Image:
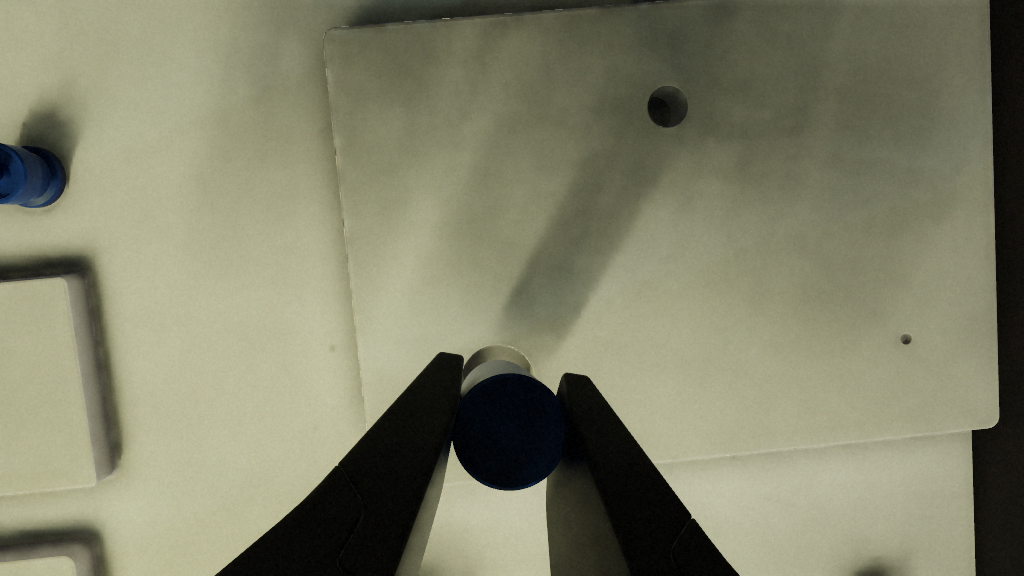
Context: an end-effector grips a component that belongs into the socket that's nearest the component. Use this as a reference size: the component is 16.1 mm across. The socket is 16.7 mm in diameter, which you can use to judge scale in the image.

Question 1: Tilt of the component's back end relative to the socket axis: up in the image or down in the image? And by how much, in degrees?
Up, 9 degrees

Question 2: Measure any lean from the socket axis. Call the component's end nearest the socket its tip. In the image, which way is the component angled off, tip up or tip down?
Tip down
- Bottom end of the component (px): (498, 399)
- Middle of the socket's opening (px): (497, 381)
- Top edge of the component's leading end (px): (498, 359)
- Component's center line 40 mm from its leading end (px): (507, 423)
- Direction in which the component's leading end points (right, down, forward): [-0.05, 0.06, 1.00]
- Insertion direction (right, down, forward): [-0.05, -0.09, 0.99]
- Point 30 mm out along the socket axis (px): (502, 416)

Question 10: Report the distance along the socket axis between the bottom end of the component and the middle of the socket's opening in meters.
Unclear when looking along the axis: about 0.0130 to 0.0300 m. A look from the side would settle it.
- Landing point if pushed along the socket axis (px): (496, 380)
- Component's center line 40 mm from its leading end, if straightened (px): (506, 465)
